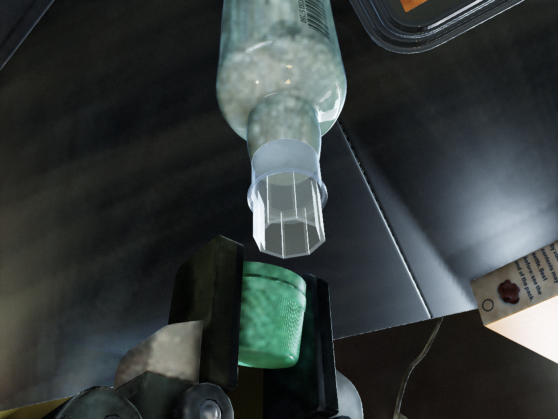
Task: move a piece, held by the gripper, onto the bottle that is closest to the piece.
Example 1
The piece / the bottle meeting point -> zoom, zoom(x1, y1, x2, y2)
zoom(170, 180, 390, 400)
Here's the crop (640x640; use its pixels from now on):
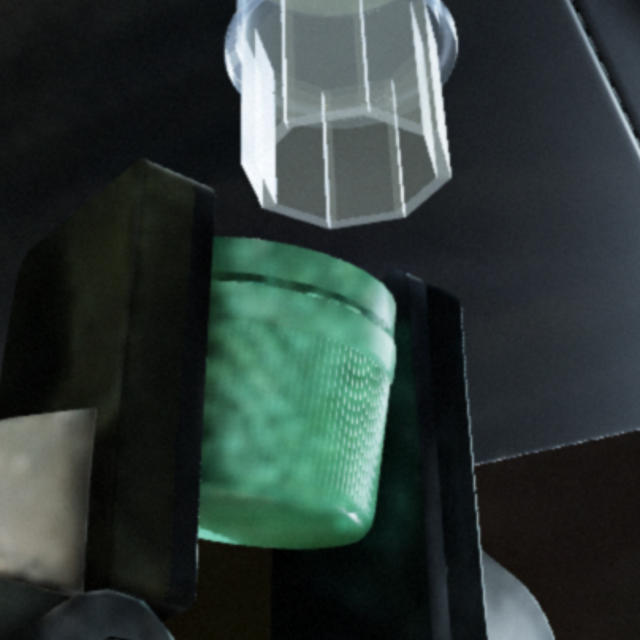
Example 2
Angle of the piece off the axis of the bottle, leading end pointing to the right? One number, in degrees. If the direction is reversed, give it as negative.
9
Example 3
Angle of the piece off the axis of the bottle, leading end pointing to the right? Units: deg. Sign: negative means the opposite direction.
9
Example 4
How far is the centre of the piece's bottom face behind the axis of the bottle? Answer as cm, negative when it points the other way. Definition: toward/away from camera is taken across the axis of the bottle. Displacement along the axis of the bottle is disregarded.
0.25
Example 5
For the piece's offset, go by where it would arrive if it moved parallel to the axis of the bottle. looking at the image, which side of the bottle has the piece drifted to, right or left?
left
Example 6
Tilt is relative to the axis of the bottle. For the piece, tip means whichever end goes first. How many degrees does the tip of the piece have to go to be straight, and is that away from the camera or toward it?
10°, away from the camera
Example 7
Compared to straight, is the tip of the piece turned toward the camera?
Yes
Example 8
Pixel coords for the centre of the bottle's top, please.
x=347, y=170
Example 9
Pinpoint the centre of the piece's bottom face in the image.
x=263, y=290
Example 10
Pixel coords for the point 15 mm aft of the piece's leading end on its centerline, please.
x=238, y=448
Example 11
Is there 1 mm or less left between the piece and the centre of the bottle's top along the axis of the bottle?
no
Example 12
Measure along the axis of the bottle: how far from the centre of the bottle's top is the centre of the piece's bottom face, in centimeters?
1.16 cm
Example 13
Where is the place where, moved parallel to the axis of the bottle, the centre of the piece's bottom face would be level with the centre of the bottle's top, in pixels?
x=263, y=188
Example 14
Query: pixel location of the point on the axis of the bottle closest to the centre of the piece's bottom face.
x=353, y=273
